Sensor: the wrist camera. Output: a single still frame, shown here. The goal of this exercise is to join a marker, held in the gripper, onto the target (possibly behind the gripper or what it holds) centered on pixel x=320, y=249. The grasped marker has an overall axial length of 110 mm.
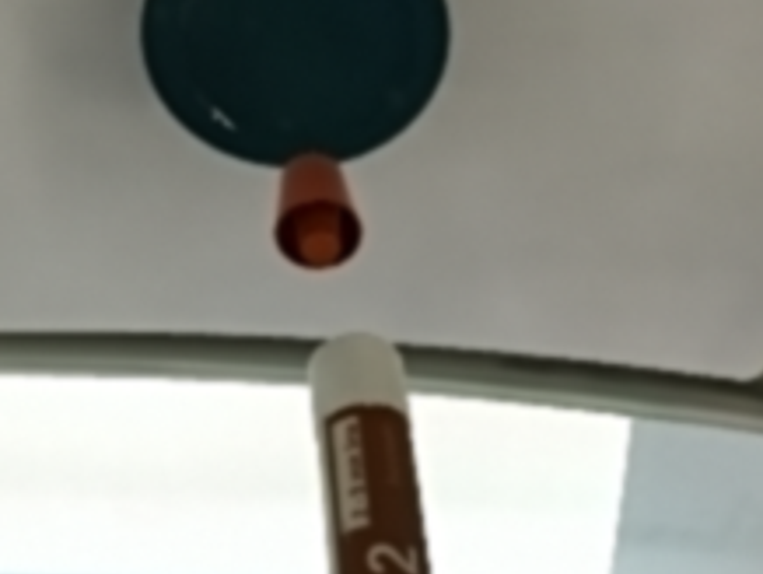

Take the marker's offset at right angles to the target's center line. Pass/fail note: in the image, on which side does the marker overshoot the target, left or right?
Right

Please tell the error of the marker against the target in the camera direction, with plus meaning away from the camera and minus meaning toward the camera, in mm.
+3.5 mm

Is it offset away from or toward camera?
Away

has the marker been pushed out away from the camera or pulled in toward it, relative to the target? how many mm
pushed out away from the camera, 3.5 mm

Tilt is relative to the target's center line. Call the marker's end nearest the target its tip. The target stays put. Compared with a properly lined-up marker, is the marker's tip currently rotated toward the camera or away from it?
The tip is rotated 7.9° toward the camera.

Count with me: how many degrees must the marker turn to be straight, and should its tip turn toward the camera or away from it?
7.9 degrees, away from the camera.
